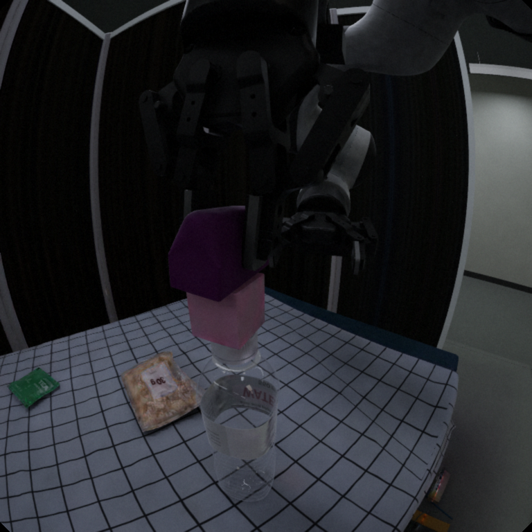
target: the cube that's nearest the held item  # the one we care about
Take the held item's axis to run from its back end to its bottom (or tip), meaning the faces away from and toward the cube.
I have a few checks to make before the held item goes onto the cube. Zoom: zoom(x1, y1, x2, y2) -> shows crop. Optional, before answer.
zoom(160, 160, 320, 320)
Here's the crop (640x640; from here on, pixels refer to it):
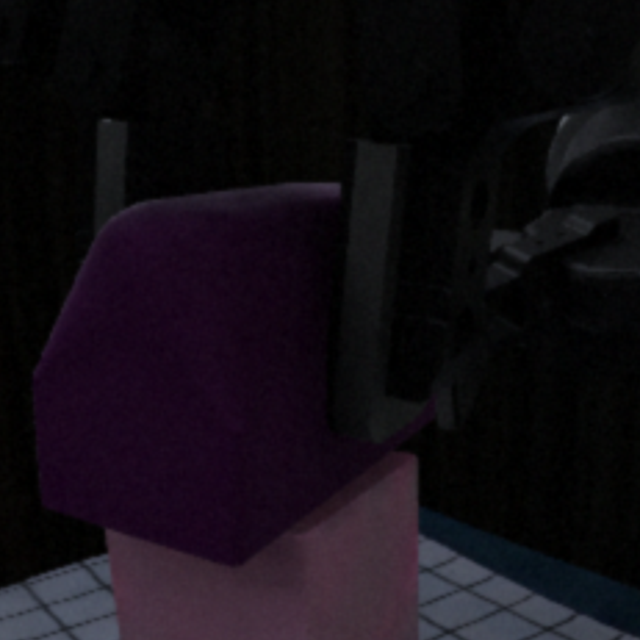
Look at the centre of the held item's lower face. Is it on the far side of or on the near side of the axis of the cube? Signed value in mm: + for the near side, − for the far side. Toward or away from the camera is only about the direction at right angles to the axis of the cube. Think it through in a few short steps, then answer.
Bottom at (259, 456), cube at (264, 471)
Gap along the axis ≈ 2.2 mm
Pushed straight on, it lands at (260, 471)
Its miss has a component of 0.4 px to the far side
Scale that way ≈ 2.31 px/mm
Offset = 0.4 / 2.31 = 0.2 mm
Answer: -0.2
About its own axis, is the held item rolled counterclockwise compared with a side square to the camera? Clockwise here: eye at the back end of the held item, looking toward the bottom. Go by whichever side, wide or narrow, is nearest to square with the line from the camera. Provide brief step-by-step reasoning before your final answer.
Across its bottom, its midline runs from (171, 434) to (356, 481)
Square to the camera, that would run from (152, 452) to (366, 460)
So it's rolled about 30° clockwise
Answer: no
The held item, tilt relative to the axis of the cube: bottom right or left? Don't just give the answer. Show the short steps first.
Bottom at (259, 456)
30 mm back along its center line: (268, 250)
If it were straight, that would be at (251, 248)
The difference has a component of 16.3 px right
At about 7.33 px/mm, that's 16.3 / 7.33 = 2.2 mm
Its back end leans asin(2.2 / 30) = 4° that way, so its bottom points left
Answer: left
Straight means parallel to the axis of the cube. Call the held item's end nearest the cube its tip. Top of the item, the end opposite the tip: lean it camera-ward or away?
Away
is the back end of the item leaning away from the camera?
no
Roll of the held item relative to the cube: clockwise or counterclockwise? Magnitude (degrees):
2° counterclockwise
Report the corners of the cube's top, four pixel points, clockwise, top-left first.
(95, 492), (235, 424), (421, 451), (305, 535)
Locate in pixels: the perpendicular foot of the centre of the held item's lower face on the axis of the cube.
(263, 456)
